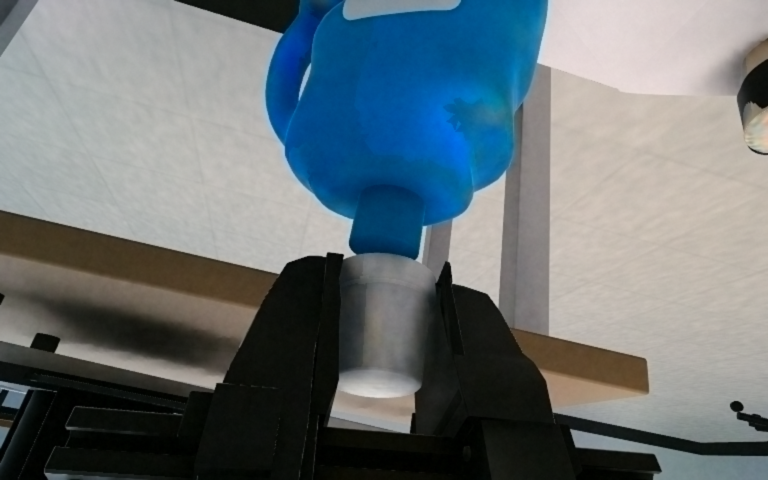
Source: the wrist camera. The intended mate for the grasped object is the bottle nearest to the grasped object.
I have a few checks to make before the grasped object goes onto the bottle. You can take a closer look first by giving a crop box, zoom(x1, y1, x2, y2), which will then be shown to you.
zoom(270, 180, 520, 430)
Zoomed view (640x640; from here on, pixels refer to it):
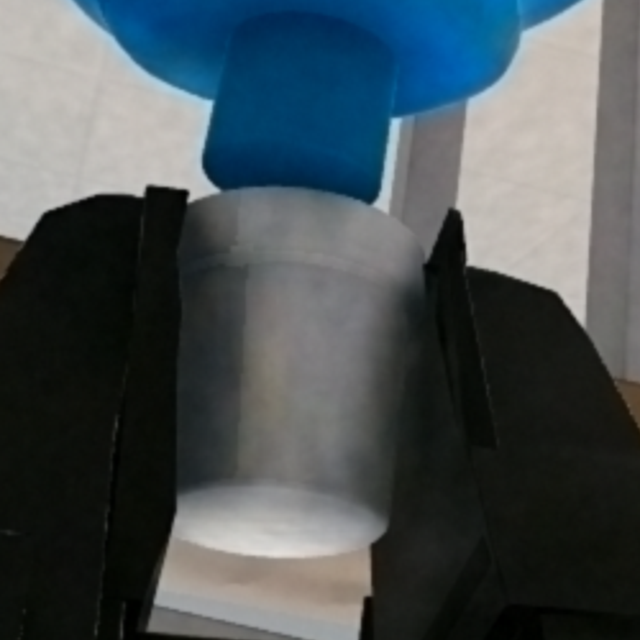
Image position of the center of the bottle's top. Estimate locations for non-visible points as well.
[289, 183]
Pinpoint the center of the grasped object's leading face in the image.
[286, 258]
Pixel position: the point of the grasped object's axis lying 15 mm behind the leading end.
[276, 416]
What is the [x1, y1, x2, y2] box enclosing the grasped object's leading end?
[148, 182, 426, 321]
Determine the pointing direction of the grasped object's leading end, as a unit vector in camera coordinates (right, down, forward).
[0.05, -0.83, 0.56]
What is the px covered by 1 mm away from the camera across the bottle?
4.8
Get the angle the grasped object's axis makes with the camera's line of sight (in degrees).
61
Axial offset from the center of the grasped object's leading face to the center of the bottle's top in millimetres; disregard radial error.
3.5 mm
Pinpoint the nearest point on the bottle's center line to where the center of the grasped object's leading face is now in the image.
[283, 221]
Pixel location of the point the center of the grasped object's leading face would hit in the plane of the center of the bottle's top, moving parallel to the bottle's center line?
[292, 222]
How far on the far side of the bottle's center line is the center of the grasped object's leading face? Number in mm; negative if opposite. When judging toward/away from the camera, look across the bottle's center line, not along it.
8.5
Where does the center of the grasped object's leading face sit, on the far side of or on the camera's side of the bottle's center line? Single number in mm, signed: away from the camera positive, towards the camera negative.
8.5
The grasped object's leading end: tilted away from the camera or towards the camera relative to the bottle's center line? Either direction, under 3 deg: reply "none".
Away
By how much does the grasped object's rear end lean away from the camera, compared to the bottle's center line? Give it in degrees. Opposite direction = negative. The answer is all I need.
-9
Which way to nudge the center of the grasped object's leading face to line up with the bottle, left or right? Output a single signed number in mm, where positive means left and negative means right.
0.8
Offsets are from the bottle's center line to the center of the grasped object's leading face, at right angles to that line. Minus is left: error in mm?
0.8 mm
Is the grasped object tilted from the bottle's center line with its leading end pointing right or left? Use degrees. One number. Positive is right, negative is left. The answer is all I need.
-5
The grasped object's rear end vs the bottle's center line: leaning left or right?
Right
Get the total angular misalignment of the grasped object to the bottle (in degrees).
10
